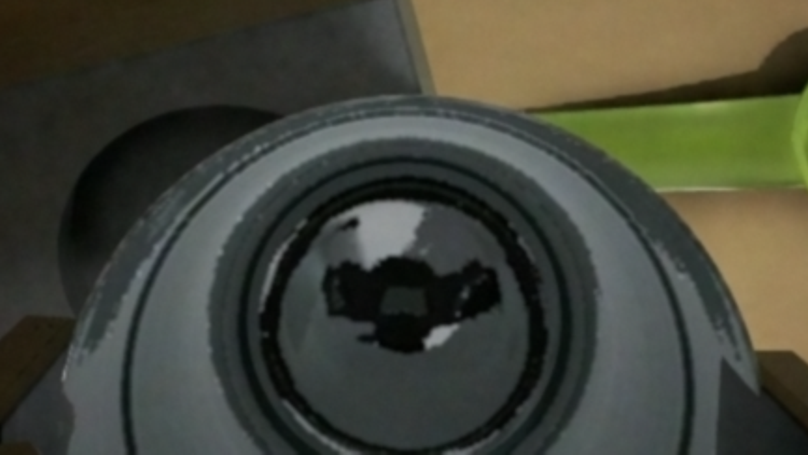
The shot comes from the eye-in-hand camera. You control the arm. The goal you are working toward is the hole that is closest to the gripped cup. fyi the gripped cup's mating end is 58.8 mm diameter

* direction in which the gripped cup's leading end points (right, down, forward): [-0.01, 0.01, 1.00]
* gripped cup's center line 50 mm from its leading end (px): (406, 369)

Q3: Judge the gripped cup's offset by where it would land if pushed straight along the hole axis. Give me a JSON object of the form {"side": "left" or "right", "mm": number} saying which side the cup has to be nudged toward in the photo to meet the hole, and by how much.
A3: {"side": "left", "mm": 30.8}

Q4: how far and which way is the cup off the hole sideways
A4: 30.8 mm right
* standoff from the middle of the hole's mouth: 20.3 mm

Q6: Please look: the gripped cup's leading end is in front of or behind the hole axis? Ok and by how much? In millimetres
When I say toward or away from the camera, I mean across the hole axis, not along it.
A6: in front, 4.9 mm

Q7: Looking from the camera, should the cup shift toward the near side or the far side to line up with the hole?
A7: Far side
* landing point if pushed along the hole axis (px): (404, 260)

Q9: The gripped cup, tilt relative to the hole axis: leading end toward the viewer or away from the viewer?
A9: away

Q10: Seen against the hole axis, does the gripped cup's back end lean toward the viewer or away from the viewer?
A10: toward
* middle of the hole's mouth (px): (228, 263)
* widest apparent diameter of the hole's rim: 342 px
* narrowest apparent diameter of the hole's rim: 300 px

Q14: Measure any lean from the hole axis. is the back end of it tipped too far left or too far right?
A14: left
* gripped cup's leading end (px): (404, 318)
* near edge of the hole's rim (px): (245, 106)
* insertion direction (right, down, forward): [0.00, -0.37, 0.93]
